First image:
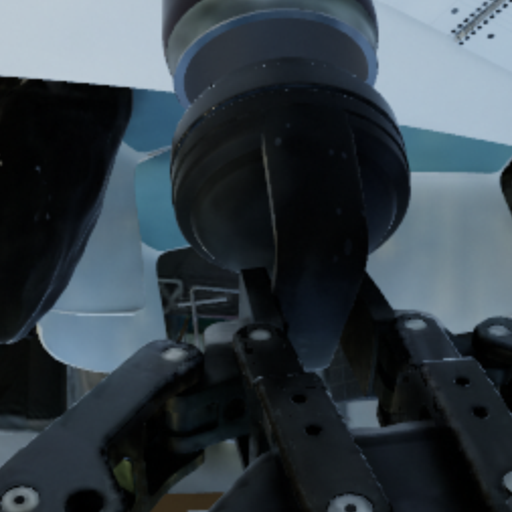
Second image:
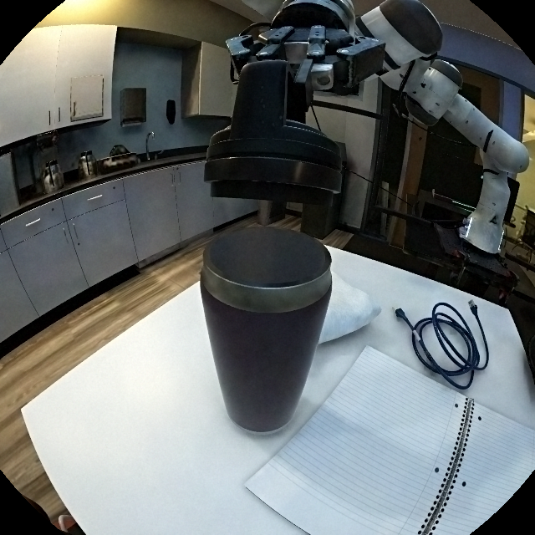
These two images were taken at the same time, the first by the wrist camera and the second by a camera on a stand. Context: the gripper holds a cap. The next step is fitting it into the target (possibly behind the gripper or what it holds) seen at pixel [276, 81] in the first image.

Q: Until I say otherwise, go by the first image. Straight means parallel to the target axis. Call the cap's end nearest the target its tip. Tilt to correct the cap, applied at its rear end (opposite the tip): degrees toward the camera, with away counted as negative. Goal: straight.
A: -14°
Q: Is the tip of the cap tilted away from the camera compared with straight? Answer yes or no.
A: yes
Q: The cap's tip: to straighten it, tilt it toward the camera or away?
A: Toward, by 14°.
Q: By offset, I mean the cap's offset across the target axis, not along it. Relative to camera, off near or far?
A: Near
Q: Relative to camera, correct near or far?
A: Far
